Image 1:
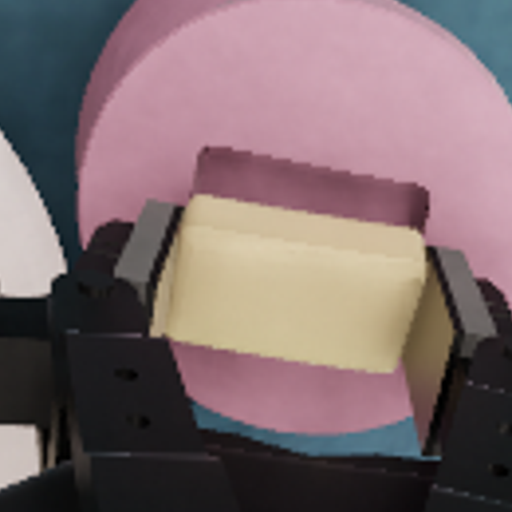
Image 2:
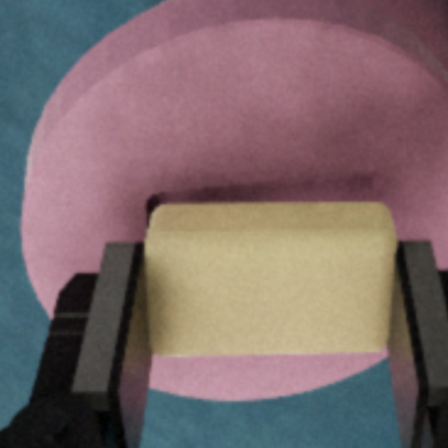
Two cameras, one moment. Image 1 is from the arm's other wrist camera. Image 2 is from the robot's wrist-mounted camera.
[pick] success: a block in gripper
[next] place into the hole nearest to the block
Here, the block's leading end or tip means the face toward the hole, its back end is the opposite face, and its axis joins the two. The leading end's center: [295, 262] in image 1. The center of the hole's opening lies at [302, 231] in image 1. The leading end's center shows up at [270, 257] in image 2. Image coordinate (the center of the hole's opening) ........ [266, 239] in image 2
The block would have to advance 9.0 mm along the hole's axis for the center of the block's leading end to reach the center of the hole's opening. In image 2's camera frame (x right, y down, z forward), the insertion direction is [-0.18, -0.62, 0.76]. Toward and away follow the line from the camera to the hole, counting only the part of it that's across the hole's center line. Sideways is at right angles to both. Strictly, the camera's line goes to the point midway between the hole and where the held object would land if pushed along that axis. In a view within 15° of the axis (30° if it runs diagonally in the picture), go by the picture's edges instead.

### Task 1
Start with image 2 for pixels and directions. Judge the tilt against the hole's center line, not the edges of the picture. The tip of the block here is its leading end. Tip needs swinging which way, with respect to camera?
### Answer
Toward the camera.

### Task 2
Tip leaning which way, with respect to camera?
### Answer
Away from the camera.

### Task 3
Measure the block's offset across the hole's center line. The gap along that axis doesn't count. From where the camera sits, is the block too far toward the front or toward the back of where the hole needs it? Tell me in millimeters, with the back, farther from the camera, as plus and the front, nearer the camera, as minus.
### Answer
-3 mm

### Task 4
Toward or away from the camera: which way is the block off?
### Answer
Toward the camera

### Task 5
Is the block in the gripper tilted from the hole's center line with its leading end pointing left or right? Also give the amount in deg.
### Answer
Right, 6°
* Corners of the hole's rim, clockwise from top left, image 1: [196, 141], [433, 187], [405, 316], [178, 269]
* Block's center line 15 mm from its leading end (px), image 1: [292, 309]
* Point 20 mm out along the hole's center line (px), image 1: [286, 269]
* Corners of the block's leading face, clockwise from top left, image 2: [149, 200], [388, 197], [382, 310], [158, 314]
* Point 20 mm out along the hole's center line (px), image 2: [282, 308]
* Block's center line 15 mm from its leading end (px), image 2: [270, 300]
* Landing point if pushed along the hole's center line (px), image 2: [263, 228]
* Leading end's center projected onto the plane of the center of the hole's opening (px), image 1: [302, 245]
